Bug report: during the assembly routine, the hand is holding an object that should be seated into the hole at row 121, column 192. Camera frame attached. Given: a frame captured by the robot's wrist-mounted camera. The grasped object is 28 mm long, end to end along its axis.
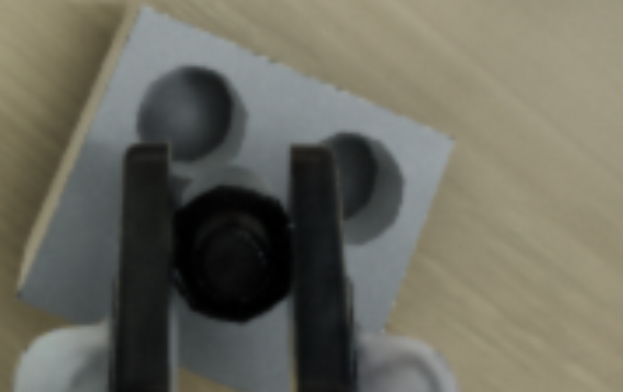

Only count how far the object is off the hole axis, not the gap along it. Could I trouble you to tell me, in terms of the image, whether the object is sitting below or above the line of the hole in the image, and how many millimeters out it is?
Below, 13.0 mm
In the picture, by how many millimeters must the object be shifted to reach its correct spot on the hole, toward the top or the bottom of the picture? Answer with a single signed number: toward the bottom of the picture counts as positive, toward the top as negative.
-13.0 mm
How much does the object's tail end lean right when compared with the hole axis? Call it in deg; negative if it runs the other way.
-7
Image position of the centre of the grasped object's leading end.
(229, 217)
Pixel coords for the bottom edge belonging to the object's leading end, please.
(230, 270)
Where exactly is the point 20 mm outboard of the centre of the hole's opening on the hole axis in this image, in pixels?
(206, 138)
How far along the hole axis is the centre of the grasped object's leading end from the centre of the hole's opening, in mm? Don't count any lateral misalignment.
Unclear when looking along the axis: probably 4 to 24 mm. A look from the side would settle it.
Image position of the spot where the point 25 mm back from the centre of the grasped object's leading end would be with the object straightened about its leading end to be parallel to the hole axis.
(256, 257)
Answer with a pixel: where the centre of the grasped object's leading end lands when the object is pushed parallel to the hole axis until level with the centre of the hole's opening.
(217, 198)
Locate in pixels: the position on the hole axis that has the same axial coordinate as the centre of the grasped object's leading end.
(202, 133)
